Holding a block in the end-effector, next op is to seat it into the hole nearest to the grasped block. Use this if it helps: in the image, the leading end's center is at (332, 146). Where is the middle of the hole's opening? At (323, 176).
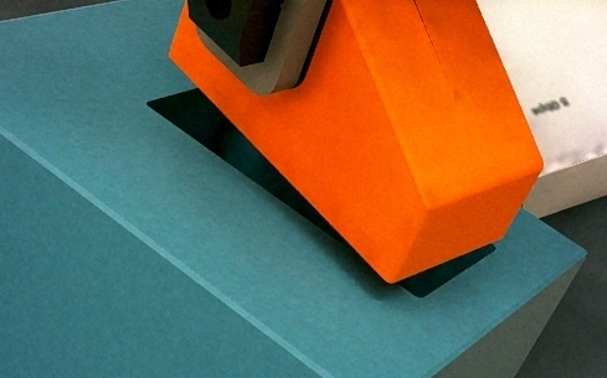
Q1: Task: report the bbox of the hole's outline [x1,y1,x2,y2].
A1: [143, 74, 498, 300]

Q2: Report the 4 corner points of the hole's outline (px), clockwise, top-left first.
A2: (143, 102), (243, 74), (498, 248), (420, 300)

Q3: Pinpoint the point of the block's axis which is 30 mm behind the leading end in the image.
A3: (392, 11)

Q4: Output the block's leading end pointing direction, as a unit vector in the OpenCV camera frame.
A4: [-0.33, 0.70, 0.63]

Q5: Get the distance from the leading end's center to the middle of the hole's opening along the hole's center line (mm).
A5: 10.1 mm

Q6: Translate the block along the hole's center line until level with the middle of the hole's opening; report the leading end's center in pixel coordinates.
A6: (313, 190)

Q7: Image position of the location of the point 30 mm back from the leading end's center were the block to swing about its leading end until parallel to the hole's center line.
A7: (397, 1)

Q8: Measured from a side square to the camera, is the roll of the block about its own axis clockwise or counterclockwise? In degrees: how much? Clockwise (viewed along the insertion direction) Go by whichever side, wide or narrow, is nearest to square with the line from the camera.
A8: Clockwise, 34.0°

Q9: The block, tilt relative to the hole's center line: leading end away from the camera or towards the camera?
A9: Away

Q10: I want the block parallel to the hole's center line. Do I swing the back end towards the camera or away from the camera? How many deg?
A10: Away, 9.2°

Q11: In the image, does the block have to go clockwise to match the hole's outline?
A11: No.

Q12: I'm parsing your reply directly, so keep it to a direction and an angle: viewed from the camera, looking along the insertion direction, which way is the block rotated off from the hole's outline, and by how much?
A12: clockwise 11.3°

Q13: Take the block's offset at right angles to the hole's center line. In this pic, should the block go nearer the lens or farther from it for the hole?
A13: Farther

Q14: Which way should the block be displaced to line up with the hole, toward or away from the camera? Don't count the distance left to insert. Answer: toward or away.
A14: away

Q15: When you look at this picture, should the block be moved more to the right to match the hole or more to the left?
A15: right

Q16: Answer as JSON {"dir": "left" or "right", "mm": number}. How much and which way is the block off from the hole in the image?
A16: {"dir": "left", "mm": 0.7}
